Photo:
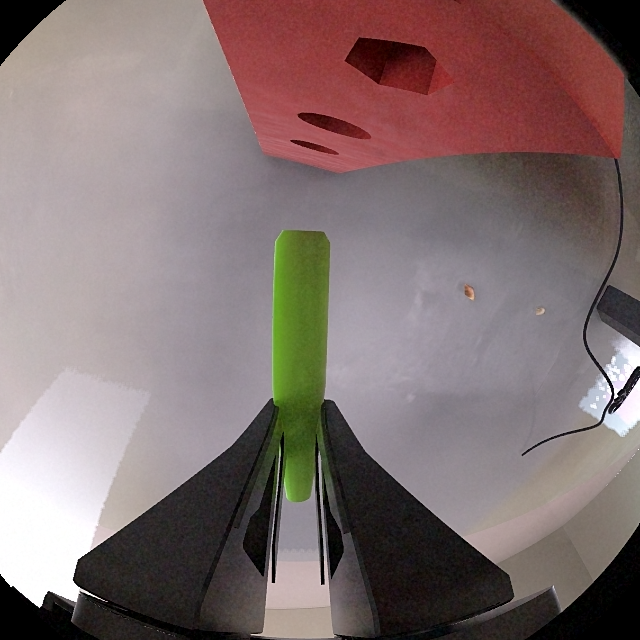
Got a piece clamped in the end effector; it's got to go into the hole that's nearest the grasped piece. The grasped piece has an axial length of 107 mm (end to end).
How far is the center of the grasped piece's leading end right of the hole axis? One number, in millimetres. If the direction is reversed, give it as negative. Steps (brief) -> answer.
Leading end at (303, 230), hole at (335, 126)
Gap along the axis ≈ 30.6 mm
Pushed straight in, it lands at (333, 128)
Its miss has a component of 1.4 px left
Scale that way ≈ 3.75 px/mm
Offset = 1.4 / 3.75 = 0.4 mm
So: -0.4
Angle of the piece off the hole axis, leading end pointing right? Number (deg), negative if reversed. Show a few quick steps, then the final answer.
Leading end at (303, 230)
50 mm back along its center line: (299, 389)
If it were straight, that would be at (268, 373)
The difference has a component of 32.1 px right
At about 2.94 px/mm, that's 32.1 / 2.94 = 10.9 mm
Its back end leans asin(10.9 / 50) = 13° that way, so its leading end points left
So: -13
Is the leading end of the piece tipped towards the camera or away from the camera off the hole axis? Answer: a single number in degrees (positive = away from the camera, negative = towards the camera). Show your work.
If it were straight, the piece would be seen about 97° from end-on
It's seen about 89° from end-on
Its back end leans 97 - 89 = 8° towards the camera, so its leading end points away from the camera
So: 8
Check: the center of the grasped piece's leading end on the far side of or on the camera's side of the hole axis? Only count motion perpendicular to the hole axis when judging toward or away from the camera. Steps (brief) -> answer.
Leading end at (303, 230), hole at (335, 126)
Gap along the axis ≈ 30.6 mm
Pushed straight in, it lands at (333, 128)
Its miss has a component of 3.1 px away from the camera
Scale that way ≈ 0.9 px/mm
Offset = 3.1 / 0.9 = 3.4 mm
So: Far side
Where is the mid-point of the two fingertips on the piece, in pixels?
(299, 413)
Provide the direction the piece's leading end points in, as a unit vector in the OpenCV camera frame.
[0.04, -0.96, -0.29]
